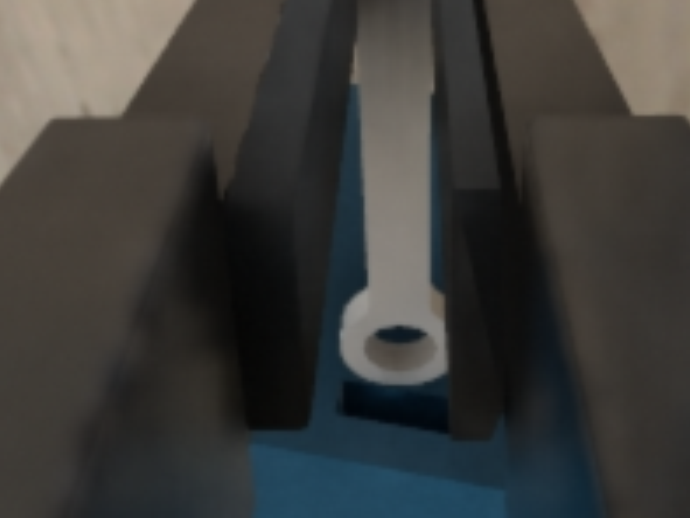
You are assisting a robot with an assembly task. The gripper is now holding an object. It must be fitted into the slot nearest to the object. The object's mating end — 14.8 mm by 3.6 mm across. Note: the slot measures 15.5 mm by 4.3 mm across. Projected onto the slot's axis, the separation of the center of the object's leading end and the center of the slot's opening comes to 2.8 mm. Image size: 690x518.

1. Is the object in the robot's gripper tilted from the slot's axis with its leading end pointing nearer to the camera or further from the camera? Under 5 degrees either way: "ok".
ok

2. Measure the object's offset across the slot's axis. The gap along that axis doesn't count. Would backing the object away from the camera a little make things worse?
Yes

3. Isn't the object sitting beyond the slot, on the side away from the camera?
Yes

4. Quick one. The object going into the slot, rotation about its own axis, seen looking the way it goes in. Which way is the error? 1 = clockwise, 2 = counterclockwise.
2

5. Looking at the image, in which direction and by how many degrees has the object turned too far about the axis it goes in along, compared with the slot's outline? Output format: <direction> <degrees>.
counterclockwise 9
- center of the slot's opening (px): (397, 406)
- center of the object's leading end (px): (401, 371)
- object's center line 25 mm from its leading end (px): (397, 237)
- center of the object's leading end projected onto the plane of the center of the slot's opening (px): (401, 384)
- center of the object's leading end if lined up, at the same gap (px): (397, 393)
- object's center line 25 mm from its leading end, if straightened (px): (401, 236)
